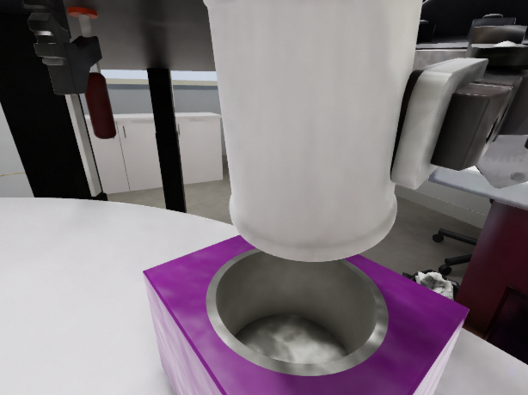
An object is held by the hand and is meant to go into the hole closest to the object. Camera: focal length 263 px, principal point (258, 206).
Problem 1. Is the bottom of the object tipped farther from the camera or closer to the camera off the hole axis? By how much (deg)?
15° farther

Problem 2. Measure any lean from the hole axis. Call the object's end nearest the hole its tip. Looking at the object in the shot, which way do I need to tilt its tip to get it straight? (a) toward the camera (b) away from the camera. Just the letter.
a

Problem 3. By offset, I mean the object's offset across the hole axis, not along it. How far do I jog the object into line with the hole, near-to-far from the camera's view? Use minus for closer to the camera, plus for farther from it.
-3.6 mm

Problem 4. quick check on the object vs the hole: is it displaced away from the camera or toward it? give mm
away from the camera, 3.6 mm

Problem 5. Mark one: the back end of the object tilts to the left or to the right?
left

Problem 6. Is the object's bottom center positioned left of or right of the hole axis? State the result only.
right

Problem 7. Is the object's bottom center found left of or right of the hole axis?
right

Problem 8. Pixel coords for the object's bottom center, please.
(308, 204)

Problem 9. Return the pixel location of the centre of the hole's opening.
(293, 290)

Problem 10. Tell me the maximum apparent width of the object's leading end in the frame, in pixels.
162

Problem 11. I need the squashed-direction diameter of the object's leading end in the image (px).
99

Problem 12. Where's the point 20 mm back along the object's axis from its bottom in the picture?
(307, 139)

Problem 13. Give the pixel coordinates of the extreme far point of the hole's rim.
(298, 249)

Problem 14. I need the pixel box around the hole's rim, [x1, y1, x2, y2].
[215, 248, 377, 363]

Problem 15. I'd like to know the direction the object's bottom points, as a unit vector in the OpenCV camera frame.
[0.13, 0.79, 0.60]

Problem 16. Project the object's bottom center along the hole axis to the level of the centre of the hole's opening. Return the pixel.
(301, 284)

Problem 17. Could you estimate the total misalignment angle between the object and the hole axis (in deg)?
16
